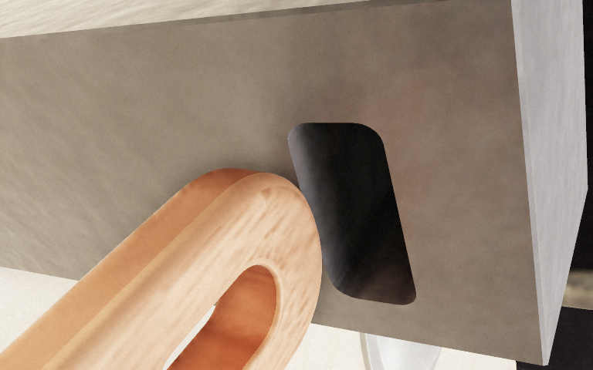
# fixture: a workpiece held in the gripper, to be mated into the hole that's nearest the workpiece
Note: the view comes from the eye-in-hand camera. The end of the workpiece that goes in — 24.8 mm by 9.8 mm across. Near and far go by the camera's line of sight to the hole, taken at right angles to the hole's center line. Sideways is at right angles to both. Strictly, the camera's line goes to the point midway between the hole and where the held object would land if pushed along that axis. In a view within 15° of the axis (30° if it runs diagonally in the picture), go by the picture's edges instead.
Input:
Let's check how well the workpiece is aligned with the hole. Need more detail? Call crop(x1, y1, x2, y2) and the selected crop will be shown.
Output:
crop(120, 20, 470, 370)
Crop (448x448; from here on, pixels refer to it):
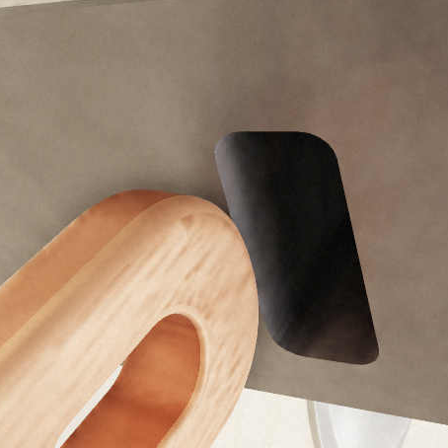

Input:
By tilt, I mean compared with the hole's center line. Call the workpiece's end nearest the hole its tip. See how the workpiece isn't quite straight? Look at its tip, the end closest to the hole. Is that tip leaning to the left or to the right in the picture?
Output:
Right

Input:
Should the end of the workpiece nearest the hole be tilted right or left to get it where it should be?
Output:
left

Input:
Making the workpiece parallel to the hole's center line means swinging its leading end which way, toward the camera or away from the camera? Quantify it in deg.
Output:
Away, 4°

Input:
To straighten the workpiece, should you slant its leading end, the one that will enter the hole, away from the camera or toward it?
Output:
away

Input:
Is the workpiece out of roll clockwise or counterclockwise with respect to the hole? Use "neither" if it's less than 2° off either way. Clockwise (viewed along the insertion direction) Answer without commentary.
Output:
neither

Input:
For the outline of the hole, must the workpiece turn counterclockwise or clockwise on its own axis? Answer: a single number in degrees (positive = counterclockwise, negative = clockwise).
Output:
1

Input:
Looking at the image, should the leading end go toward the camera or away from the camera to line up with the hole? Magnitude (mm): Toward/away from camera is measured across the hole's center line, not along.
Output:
Toward, 3.2 mm

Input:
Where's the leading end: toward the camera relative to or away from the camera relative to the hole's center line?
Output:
Away

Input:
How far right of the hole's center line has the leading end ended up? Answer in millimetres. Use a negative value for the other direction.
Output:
-6.5
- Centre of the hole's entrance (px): (298, 256)
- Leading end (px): (220, 249)
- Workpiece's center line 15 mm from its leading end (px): (128, 354)
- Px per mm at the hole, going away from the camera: 7.3
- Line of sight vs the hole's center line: 46°
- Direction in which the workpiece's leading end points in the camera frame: [0.52, -0.57, 0.64]
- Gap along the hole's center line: 2.1 mm
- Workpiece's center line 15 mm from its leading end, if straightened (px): (141, 357)
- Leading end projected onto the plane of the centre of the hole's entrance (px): (230, 236)
